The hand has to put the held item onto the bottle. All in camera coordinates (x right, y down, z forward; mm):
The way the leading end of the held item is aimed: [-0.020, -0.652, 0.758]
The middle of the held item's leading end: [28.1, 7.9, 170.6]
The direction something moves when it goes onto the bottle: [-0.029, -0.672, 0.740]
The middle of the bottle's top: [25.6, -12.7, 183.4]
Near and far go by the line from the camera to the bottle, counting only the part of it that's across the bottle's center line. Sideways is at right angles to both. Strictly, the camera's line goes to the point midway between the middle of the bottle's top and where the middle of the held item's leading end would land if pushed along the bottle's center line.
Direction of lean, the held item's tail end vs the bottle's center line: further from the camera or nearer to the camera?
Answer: Nearer

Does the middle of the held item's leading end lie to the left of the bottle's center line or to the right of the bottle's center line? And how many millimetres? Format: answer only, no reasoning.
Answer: 0 mm

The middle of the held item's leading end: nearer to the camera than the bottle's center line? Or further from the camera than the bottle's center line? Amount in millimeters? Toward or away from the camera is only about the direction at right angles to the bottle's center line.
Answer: Further, 7 mm
